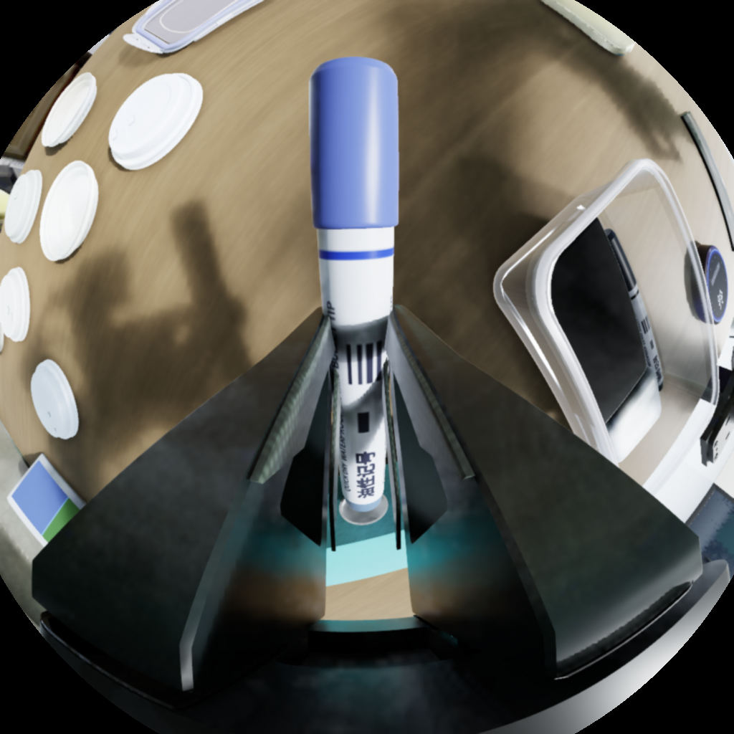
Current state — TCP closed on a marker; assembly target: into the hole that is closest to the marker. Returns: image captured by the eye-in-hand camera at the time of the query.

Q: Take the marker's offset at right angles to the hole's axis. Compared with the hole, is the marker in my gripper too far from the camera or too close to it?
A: It's too far from the camera.
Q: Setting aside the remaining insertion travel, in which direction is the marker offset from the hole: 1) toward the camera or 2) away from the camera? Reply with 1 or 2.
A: 2
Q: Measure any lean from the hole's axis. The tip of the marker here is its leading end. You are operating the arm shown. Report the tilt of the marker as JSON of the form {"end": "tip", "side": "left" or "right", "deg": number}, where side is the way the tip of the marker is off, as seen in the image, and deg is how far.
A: {"end": "tip", "side": "left", "deg": 4.6}
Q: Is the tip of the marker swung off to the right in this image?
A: No.
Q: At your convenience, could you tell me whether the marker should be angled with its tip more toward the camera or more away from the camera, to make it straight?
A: Toward
